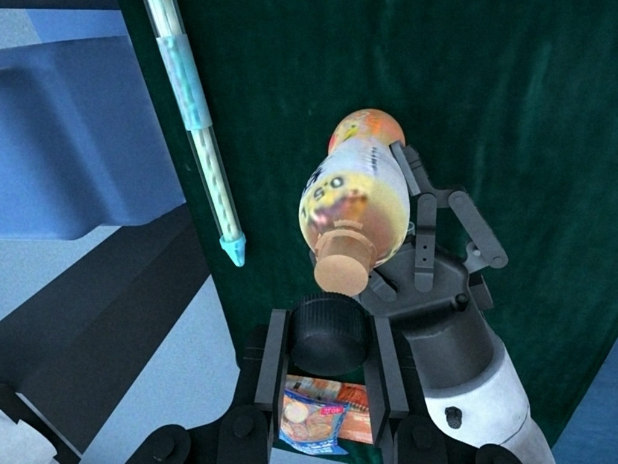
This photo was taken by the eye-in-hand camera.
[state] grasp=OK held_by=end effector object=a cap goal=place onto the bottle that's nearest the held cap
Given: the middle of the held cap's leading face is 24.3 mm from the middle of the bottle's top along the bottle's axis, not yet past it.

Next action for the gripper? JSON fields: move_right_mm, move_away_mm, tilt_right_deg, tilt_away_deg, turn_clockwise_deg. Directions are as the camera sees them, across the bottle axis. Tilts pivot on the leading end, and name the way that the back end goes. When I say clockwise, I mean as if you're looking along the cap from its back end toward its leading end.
{"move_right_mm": 1.8, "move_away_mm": -0.9, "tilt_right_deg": -10, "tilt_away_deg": -2, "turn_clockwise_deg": 0}
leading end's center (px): (327, 317)
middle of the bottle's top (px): (340, 276)
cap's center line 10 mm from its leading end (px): (327, 339)
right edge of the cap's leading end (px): (364, 321)
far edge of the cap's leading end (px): (322, 339)
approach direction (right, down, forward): [0.21, -0.54, 0.81]
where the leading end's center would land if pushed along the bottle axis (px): (336, 277)
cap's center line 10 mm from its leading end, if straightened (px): (323, 337)
